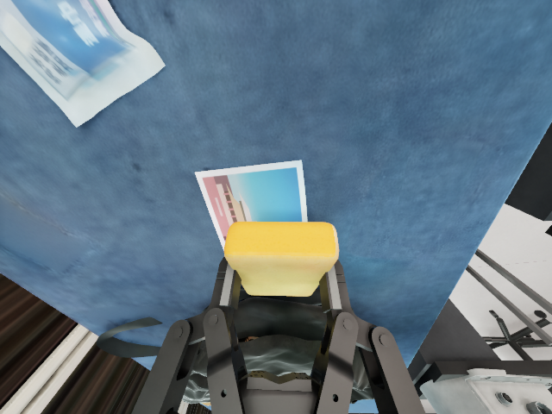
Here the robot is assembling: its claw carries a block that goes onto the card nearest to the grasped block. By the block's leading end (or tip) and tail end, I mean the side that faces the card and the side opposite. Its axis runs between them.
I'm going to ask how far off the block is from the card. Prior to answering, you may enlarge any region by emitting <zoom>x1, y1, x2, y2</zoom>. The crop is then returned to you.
<zoom>130, 30, 450, 350</zoom>
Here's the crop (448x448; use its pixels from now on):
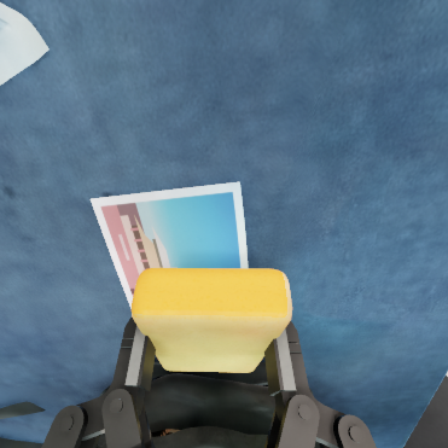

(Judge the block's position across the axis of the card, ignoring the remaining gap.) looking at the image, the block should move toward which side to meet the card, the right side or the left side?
the left side

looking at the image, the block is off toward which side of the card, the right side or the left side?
the right side

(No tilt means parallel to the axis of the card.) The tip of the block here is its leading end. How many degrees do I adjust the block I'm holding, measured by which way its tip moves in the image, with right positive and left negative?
2°

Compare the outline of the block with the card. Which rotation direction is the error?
Clockwise

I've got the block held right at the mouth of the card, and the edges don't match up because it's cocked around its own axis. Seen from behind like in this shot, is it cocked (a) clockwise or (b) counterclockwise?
a

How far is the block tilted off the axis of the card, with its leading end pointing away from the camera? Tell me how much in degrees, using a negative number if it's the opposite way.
-21

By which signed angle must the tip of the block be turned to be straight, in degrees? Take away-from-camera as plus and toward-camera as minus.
+21°
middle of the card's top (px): [184, 281]
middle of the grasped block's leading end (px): [210, 309]
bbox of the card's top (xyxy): [91, 184, 249, 343]
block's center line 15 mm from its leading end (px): [209, 333]
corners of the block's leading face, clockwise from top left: [143, 263], [281, 266], [249, 336], [169, 335]
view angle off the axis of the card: 40°
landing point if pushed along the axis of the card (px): [210, 283]
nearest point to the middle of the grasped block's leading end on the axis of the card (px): [179, 308]
